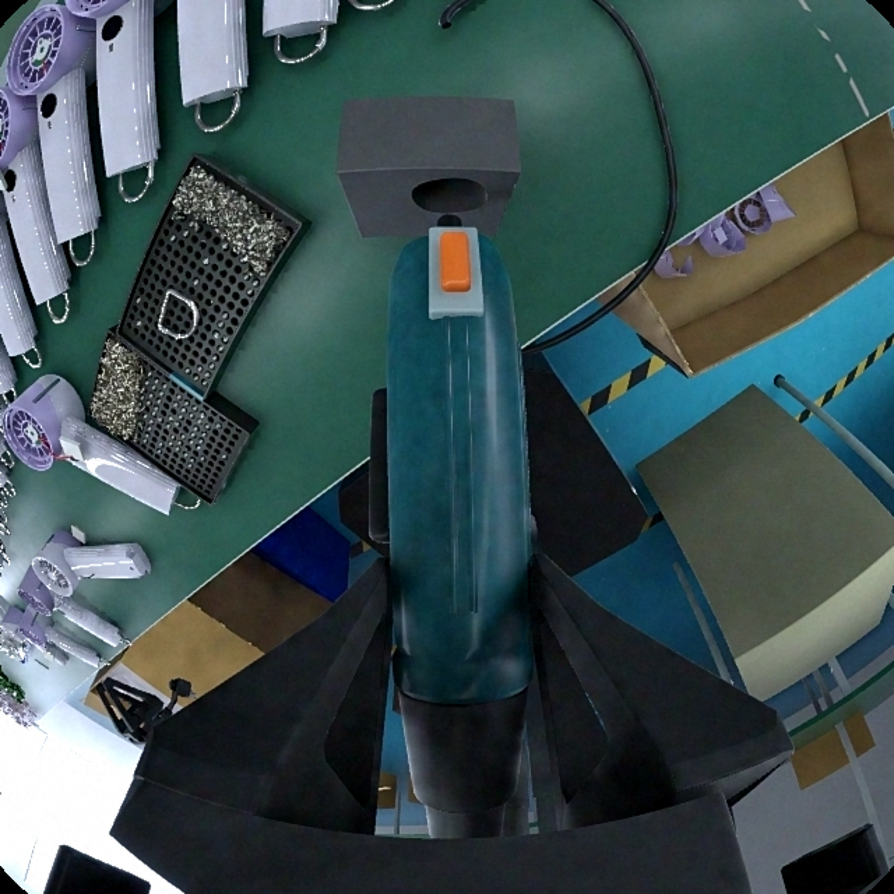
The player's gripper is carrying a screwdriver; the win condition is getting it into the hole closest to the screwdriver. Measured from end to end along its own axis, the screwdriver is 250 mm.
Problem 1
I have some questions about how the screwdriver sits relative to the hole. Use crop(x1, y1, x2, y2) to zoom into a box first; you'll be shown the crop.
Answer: crop(310, 150, 620, 460)
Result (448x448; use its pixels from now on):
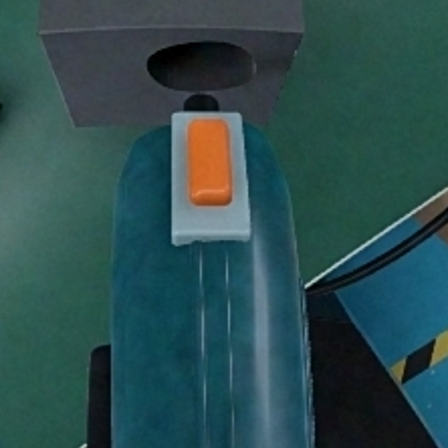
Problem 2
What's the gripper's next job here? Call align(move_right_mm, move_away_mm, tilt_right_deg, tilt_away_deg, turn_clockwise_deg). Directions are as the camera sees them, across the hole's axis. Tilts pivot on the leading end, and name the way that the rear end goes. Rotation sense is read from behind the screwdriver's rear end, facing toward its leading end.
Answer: align(0.4, -1.7, -1, 20, 0)
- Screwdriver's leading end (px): [201, 105]
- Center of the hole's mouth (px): [202, 68]
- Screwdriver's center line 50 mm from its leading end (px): [207, 271]
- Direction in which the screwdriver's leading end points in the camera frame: [-0.02, -0.96, 0.27]
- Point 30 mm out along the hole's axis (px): [203, 174]
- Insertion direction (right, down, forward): [-0.01, -1.00, -0.08]
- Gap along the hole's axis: 10 mm
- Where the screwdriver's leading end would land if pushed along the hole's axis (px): [200, 71]
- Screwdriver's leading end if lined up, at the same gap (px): [202, 102]
